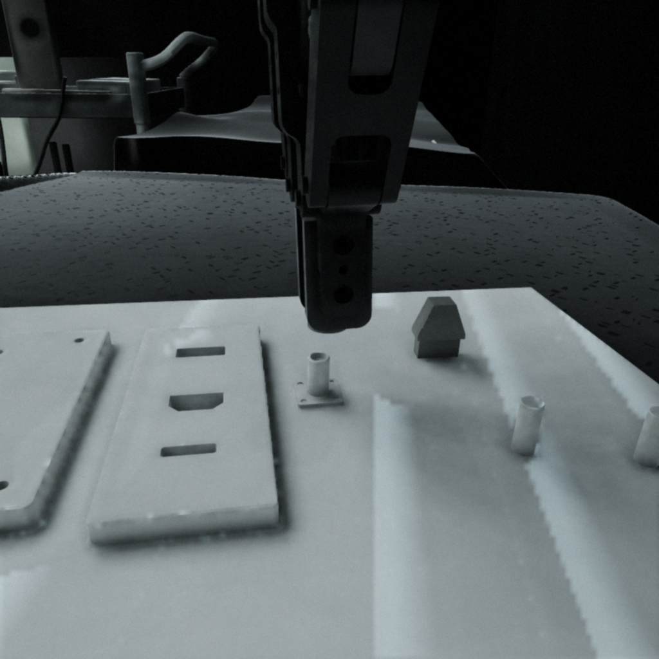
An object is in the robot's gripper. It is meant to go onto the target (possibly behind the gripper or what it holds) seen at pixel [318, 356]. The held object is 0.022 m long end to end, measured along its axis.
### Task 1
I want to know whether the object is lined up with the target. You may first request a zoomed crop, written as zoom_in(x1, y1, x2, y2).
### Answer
zoom_in(280, 280, 380, 380)
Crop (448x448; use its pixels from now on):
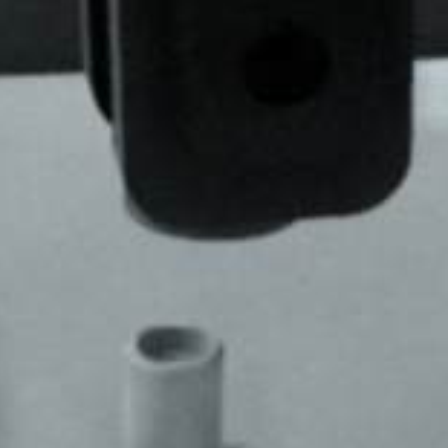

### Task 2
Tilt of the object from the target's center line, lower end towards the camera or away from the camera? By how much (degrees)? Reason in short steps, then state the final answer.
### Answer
Lower end at [215, 208]
10 mm back along its center line: [215, 91]
If it were straight, that would be at [217, 94]
The difference has a component of 3.4 px away from the camera
At about 4.86 px/mm, that's 3.4 / 4.86 = 0.7 mm
Its rear end leans asin(0.7 / 10) = 4° that way, so its lower end points towards the camera
Answer: 4° towards

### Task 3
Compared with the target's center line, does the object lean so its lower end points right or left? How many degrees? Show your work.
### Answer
Lower end at [215, 208]
10 mm back along its center line: [215, 91]
If it were straight, that would be at [217, 94]
The difference has a component of 1.8 px left
At about 12.6 px/mm, that's 1.8 / 12.6 = 0.1 mm
Its rear end leans asin(0.1 / 10) = 1° that way, so its lower end points right
Answer: 1° right

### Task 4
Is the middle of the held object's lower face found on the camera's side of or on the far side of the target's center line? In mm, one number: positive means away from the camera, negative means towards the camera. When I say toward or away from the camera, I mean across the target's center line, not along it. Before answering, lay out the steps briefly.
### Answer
Lower end at [215, 208], target at [173, 344]
Gap along the axis ≈ 12.6 mm
Pushed straight on, it lands at [211, 345]
Its miss has a component of 0.8 px towards the camera
Scale that way ≈ 5.73 px/mm
Offset = 0.8 / 5.73 = 0.1 mm
Answer: -0.1
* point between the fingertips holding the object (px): [238, 69]
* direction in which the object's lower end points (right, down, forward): [-0.01, 0.93, 0.37]
